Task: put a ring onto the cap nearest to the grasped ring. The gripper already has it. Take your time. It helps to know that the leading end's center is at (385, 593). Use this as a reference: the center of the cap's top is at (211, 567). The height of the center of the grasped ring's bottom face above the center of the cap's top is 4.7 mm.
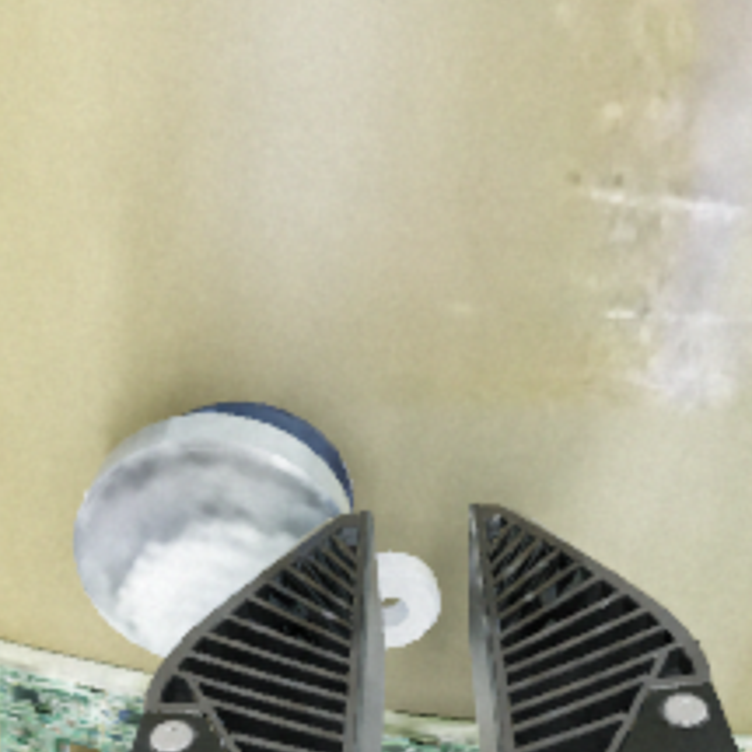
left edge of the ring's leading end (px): (334, 593)
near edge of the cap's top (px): (209, 441)
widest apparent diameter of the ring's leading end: 101 px
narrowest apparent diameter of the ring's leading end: 79 px
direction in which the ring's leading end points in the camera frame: [-0.06, -0.33, 0.94]
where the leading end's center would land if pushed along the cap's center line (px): (384, 575)
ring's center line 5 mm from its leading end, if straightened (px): (387, 613)
